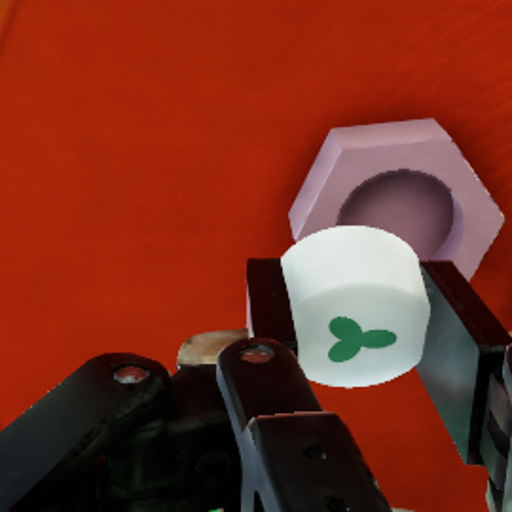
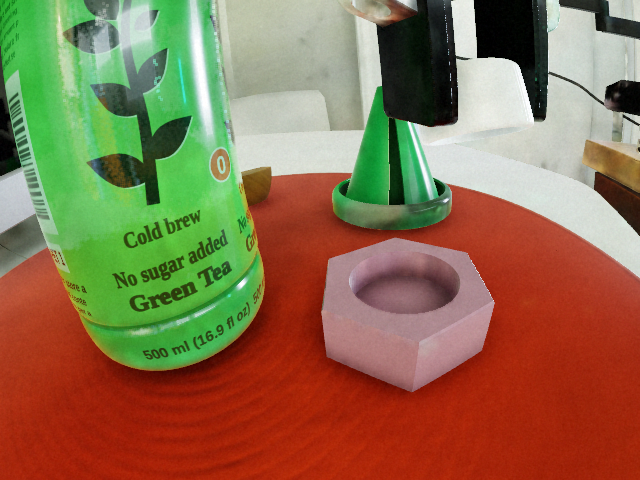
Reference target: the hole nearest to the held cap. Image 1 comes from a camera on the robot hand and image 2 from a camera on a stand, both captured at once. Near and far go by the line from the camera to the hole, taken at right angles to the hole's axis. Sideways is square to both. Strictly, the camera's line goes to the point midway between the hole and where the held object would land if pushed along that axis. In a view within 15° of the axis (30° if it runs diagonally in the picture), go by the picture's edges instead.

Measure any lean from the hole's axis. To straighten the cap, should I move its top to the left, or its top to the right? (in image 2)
Top to the right
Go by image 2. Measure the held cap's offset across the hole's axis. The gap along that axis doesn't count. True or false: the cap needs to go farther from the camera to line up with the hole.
False
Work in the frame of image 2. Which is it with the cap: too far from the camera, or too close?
Too far from the camera, 8 mm.
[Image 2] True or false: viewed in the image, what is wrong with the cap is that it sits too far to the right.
True
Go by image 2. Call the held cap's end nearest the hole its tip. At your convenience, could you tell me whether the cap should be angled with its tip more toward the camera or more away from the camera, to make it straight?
Away
